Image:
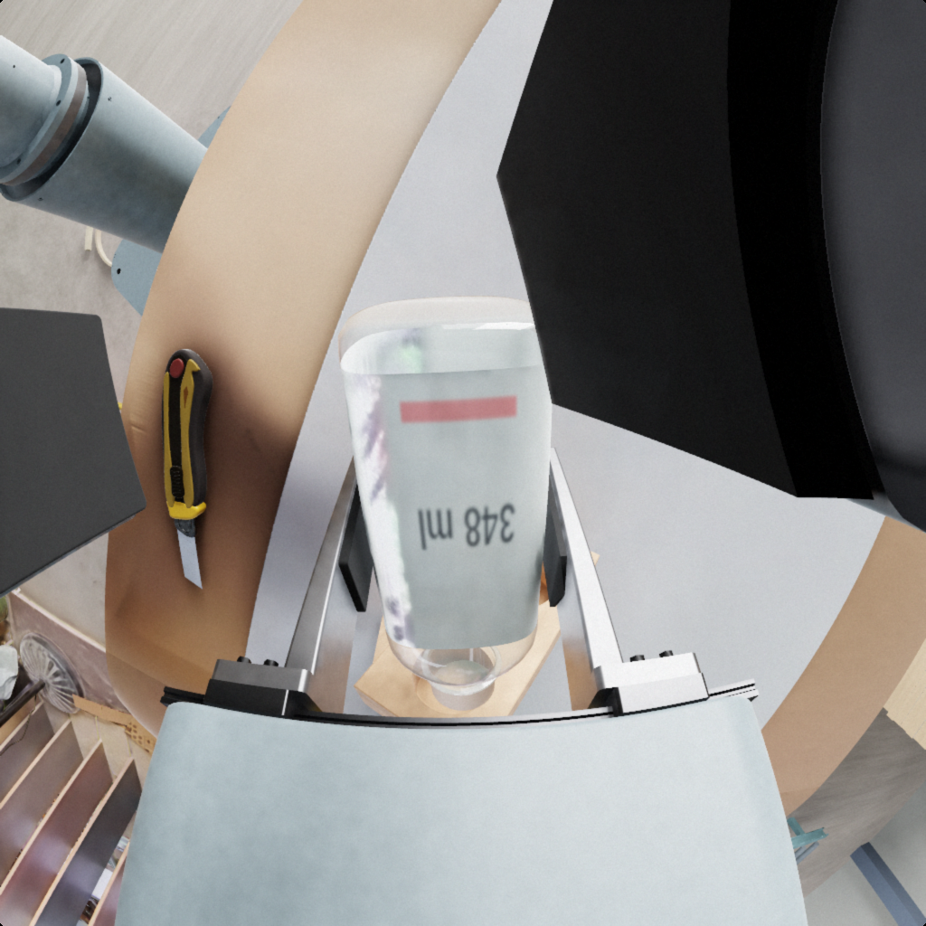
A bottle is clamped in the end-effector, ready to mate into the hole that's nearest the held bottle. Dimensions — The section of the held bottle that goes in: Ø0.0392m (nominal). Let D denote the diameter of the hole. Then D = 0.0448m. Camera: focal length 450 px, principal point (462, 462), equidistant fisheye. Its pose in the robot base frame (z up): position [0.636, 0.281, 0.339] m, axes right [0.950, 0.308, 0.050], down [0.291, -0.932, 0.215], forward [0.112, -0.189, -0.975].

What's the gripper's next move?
Swing the bottle's back end 14° closer to the camera, pivoting on its leading end. Move the bottle 0.0048 m left and 0.0077 m farther from the camera. Then slide it straight in.
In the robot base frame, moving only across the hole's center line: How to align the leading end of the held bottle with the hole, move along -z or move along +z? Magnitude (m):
0.0067 m -z
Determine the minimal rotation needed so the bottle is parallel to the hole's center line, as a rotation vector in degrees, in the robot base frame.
[13, 5, -1]
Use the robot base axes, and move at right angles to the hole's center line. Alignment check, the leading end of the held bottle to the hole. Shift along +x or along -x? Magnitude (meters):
0.0058 m -x
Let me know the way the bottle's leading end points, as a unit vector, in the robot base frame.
[0.34, -0.90, -0.26]
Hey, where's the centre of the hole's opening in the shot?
(453, 675)
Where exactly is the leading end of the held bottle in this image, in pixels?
(462, 684)
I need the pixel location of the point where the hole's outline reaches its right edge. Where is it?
(494, 673)
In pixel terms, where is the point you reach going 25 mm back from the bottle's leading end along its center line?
(461, 656)
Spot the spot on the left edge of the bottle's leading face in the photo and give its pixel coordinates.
(431, 685)
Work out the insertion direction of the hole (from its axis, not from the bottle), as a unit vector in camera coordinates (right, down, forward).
[0.01, 0.74, 0.67]
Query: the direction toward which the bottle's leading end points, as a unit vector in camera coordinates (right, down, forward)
[0.03, 0.88, 0.47]
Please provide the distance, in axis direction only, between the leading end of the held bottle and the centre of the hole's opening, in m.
0.0057
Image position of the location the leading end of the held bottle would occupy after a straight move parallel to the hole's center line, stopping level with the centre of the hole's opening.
(463, 688)
